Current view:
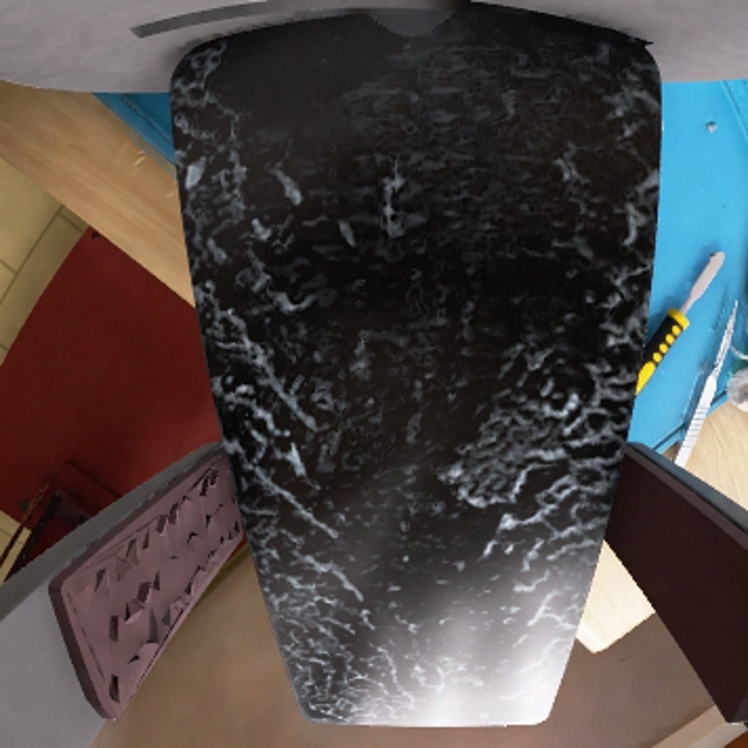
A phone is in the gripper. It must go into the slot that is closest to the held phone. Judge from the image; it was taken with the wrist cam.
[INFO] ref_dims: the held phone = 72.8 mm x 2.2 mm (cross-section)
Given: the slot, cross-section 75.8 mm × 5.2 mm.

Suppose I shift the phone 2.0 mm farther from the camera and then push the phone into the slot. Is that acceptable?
Not yet. That move goes the wrong way. Turn the phone 13 degrees clockwise, as seen from its tail end. Shift the phone 2.0 mm closer to the camera. Then push it straight in.
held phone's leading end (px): (411, 12)
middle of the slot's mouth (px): (412, 2)
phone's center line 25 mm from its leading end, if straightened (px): (417, 162)
